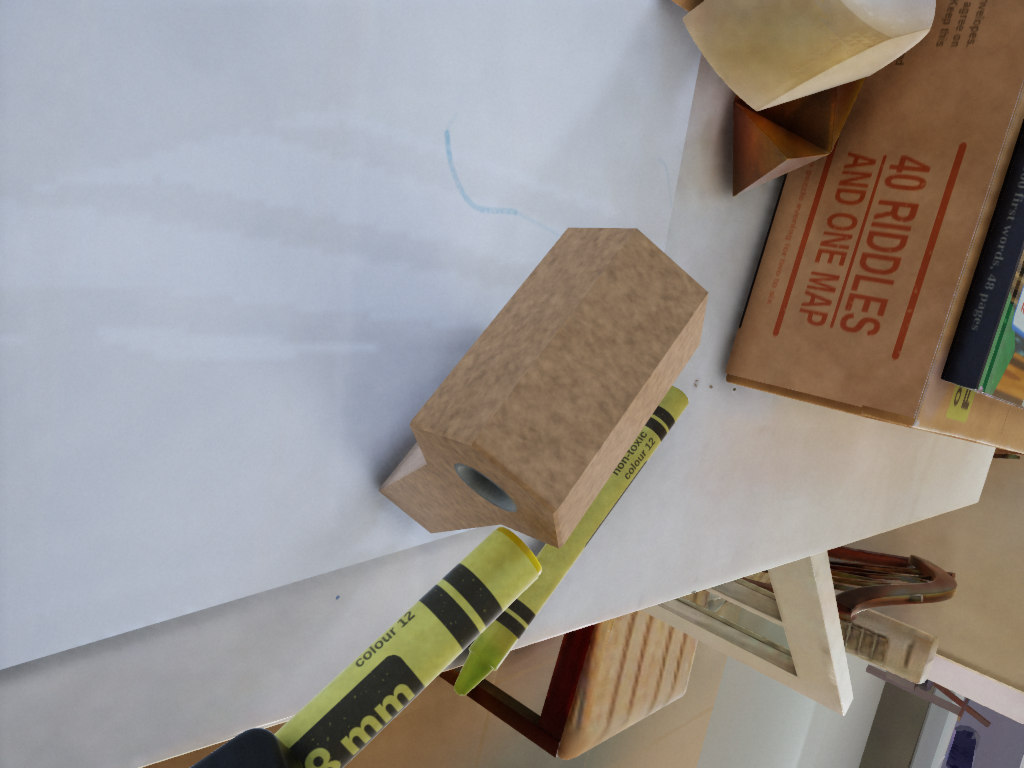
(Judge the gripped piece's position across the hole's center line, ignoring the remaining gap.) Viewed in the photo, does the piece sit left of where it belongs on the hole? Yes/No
No

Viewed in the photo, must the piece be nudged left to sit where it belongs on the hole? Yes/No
Yes

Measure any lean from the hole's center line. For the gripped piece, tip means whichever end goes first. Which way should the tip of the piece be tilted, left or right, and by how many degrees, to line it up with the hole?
Left, 11 degrees

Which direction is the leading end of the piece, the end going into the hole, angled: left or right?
right
